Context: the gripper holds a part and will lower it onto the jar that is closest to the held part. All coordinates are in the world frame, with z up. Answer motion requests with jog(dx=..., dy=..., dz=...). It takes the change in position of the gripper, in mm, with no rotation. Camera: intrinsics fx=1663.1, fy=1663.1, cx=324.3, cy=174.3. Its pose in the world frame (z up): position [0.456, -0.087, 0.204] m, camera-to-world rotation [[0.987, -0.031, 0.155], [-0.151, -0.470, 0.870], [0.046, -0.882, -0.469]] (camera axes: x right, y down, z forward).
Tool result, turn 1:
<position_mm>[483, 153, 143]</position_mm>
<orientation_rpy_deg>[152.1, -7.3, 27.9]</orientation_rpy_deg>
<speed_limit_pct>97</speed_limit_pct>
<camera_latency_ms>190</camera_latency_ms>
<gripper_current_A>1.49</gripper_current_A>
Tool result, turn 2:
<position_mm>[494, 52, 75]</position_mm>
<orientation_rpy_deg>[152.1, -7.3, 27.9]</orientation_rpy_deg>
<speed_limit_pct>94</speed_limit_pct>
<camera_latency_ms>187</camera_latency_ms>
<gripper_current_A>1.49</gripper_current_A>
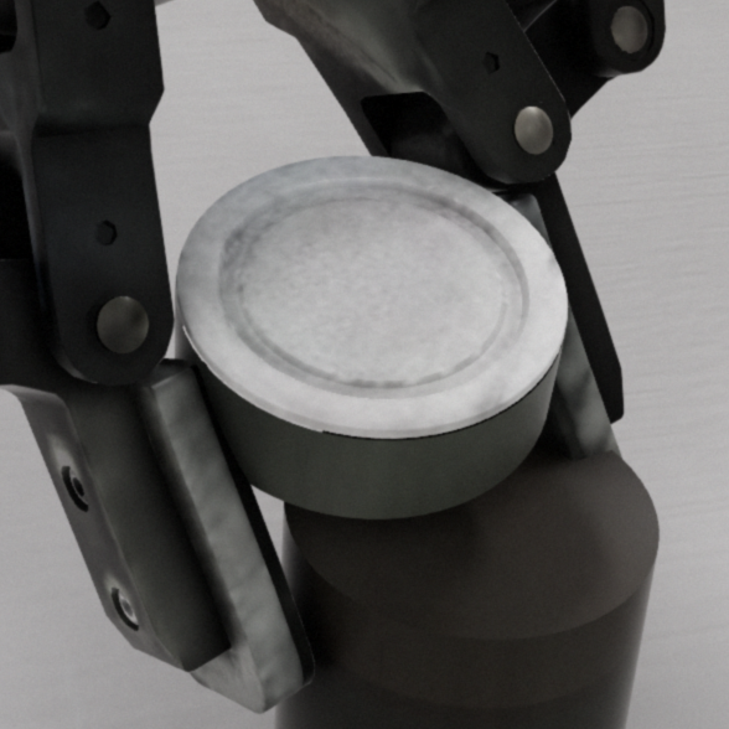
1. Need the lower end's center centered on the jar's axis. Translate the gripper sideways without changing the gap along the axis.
jog(dx=11, dy=-9, dz=0)
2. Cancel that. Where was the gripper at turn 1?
[483, 153, 143]
